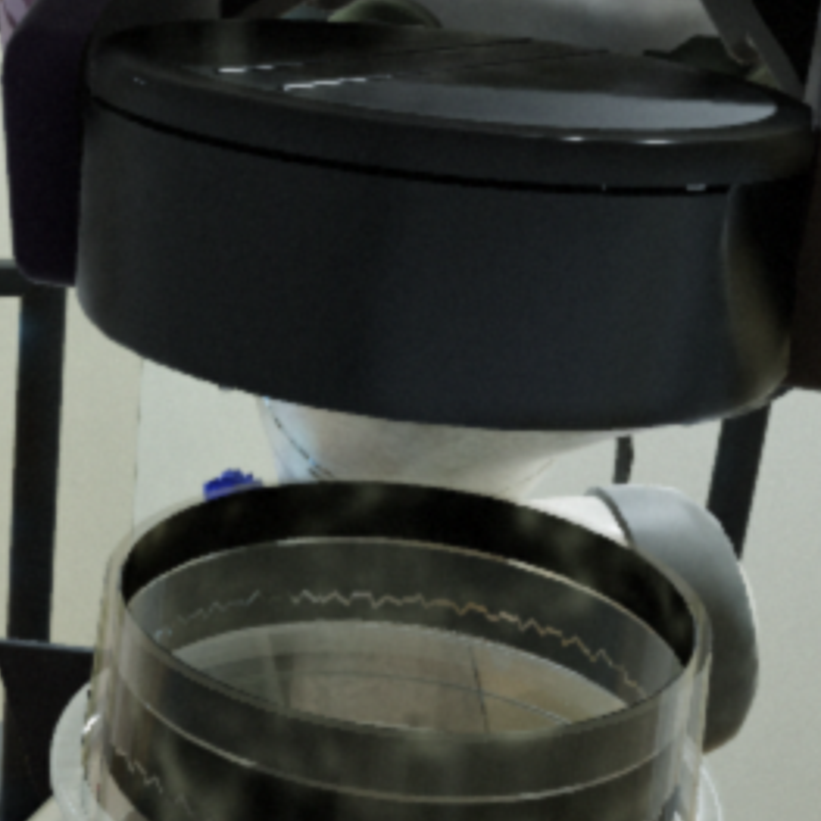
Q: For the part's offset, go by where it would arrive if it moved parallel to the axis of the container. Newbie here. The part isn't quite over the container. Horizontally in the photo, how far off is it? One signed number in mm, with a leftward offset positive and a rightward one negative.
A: +1 mm
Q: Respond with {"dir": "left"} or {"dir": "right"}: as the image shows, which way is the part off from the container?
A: {"dir": "left"}
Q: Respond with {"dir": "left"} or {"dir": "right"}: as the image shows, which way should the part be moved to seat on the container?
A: {"dir": "right"}
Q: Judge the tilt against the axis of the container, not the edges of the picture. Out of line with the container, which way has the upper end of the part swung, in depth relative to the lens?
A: Away from the lens
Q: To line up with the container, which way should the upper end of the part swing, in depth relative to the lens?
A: Toward the lens
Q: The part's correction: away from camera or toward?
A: Toward the camera.
